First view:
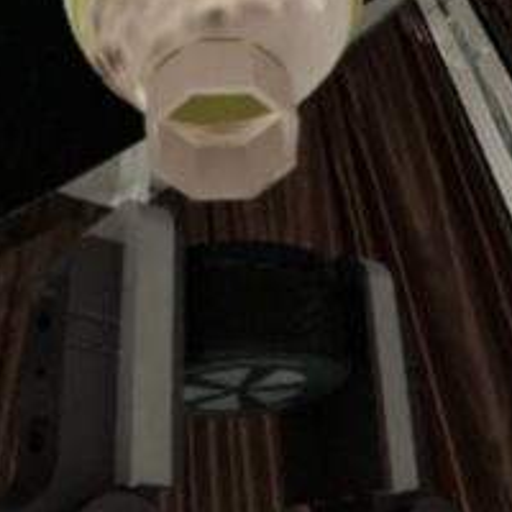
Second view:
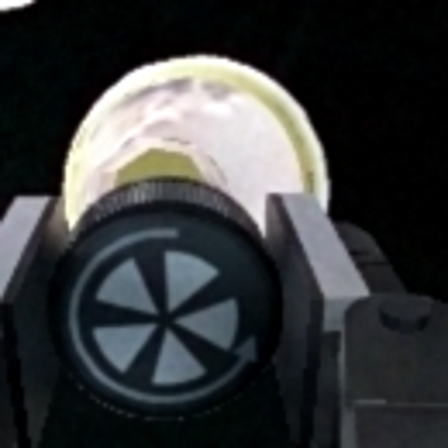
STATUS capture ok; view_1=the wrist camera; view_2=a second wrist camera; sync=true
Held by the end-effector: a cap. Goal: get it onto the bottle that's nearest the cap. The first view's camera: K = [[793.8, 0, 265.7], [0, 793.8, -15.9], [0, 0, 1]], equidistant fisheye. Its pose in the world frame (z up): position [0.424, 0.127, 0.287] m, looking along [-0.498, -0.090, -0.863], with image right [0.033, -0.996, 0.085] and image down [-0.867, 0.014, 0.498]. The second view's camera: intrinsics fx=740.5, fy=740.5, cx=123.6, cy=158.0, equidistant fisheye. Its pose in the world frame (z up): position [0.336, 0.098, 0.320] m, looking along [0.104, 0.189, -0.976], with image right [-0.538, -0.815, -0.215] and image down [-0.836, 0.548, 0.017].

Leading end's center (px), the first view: (228, 289)
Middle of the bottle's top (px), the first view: (222, 146)
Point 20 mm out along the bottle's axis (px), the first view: (228, 240)
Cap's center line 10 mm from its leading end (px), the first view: (235, 351)
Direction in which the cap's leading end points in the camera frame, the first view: [-0.12, -0.68, 0.73]
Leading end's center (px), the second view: (165, 278)
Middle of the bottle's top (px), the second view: (153, 208)
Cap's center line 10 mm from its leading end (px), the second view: (165, 303)
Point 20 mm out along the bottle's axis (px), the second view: (129, 219)
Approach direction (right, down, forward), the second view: [0.21, -0.02, 0.98]
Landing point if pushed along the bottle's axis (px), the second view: (184, 257)
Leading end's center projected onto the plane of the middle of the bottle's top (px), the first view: (222, 192)
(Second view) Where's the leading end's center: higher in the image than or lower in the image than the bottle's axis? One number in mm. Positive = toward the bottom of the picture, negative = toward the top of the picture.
9
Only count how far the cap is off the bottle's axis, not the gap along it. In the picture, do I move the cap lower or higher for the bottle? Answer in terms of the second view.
Move it higher in the picture.
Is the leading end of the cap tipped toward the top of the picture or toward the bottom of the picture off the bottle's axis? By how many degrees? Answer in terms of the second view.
9° up
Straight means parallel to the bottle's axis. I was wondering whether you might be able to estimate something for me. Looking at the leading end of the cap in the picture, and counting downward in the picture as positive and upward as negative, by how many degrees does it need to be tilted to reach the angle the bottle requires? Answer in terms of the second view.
+9°
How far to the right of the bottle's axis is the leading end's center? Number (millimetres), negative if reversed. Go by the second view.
6
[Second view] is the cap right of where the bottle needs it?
yes
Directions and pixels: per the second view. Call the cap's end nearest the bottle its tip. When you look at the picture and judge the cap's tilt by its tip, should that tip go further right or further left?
The tip should go further right.
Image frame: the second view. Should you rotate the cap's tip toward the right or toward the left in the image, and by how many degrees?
Toward the right, 9°
